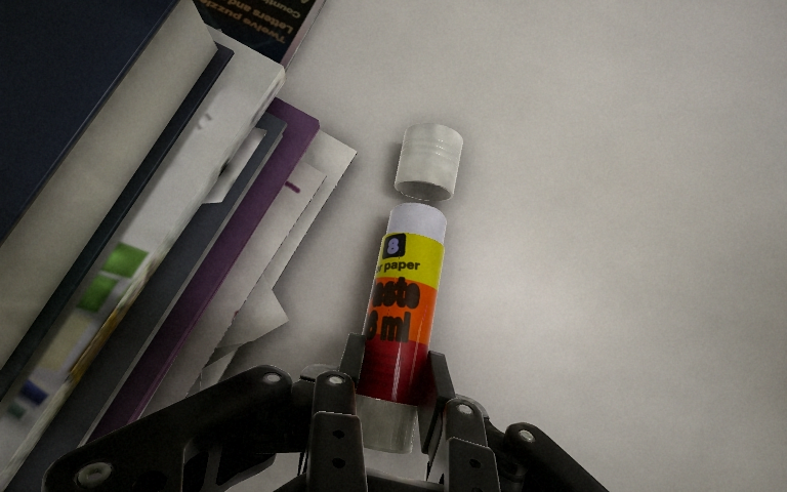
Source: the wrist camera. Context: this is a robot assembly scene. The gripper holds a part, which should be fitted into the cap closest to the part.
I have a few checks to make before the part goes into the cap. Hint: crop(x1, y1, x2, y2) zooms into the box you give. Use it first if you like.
crop(230, 90, 570, 430)
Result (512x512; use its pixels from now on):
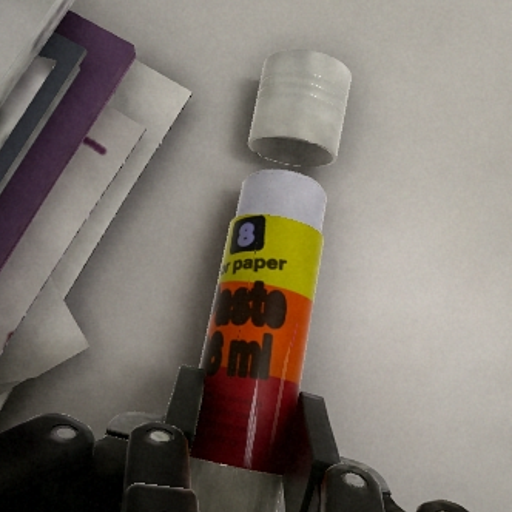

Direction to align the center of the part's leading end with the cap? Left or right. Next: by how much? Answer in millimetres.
Left, 0.1 mm

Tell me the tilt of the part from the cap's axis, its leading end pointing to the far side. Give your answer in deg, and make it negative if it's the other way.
9

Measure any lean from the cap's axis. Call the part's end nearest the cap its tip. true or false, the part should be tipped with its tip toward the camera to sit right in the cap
true

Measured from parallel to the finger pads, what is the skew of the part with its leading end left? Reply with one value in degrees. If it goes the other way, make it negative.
1

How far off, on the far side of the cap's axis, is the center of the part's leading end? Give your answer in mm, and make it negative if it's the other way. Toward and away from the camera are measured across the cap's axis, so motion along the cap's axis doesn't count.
-2.4

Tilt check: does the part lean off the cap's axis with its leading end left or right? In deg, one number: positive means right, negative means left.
0
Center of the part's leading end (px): [285, 185]
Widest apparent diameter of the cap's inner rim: 84 px
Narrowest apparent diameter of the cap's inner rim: 26 px
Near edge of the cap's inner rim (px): [294, 138]
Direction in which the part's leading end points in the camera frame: [0.19, -0.93, 0.31]
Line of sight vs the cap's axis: 72 degrees
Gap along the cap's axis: 11.8 mm
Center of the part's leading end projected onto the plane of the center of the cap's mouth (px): [292, 150]
